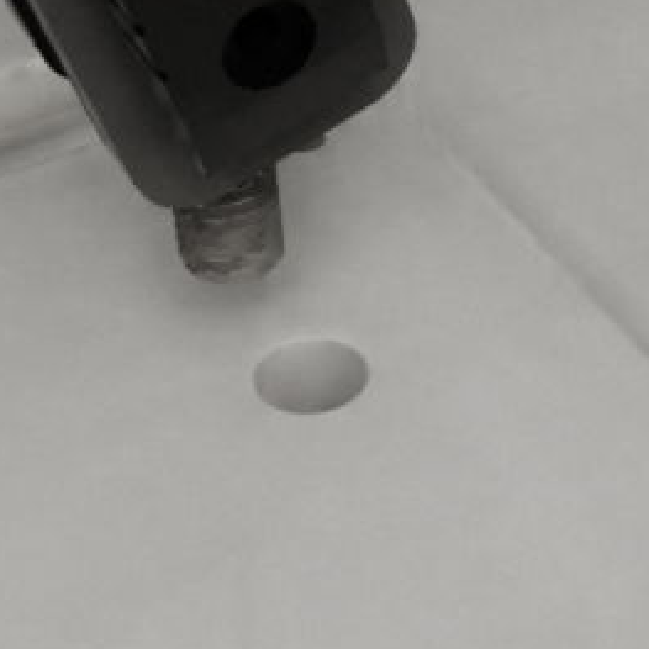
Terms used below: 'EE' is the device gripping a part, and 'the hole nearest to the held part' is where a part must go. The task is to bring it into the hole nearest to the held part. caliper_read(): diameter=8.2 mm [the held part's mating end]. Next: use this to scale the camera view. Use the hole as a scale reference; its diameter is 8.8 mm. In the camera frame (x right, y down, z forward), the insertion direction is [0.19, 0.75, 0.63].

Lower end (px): (231, 251)
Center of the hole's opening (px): (310, 374)
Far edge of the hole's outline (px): (305, 337)
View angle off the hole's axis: 49 degrees
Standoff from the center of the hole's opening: 10.5 mm
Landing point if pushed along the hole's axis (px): (244, 352)
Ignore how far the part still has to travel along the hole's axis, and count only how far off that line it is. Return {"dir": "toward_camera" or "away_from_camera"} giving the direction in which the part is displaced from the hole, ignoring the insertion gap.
{"dir": "away_from_camera"}
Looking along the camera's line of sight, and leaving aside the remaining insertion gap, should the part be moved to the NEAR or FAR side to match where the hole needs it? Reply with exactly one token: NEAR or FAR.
NEAR
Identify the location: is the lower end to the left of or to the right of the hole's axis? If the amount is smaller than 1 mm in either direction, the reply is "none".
Left
